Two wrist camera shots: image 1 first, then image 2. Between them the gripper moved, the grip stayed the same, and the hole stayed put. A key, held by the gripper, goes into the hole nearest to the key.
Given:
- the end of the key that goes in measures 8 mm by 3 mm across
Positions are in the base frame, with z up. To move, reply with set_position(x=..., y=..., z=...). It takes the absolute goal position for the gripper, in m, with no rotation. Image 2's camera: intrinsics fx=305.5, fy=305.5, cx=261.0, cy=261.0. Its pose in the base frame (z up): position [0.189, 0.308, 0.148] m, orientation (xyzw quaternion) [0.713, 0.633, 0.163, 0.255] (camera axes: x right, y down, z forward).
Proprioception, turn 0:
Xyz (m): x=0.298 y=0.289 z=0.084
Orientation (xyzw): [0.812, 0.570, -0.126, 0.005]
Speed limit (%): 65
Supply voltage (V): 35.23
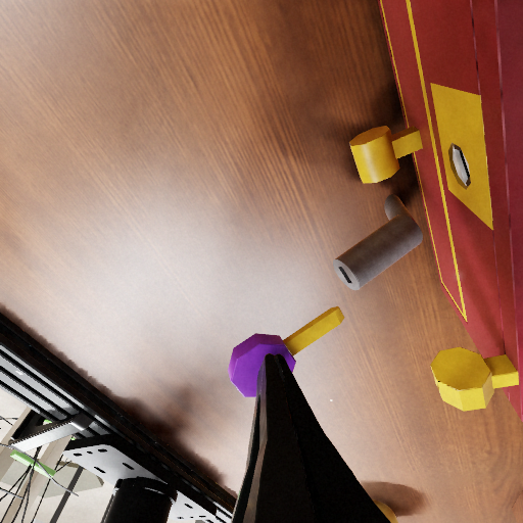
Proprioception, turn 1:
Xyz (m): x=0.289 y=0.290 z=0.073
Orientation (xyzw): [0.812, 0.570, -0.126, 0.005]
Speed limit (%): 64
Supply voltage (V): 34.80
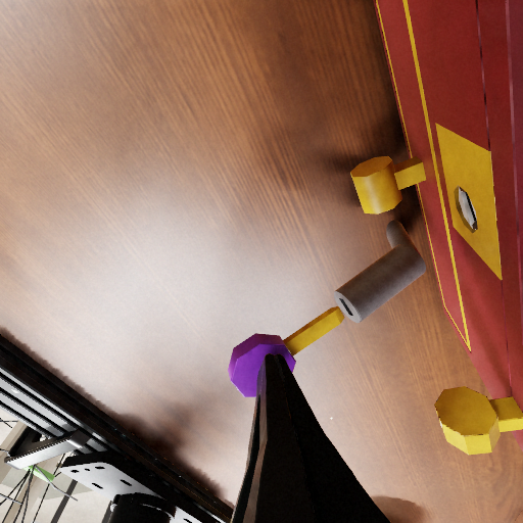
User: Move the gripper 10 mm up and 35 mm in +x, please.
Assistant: set_position(x=0.324, y=0.290, z=0.083)
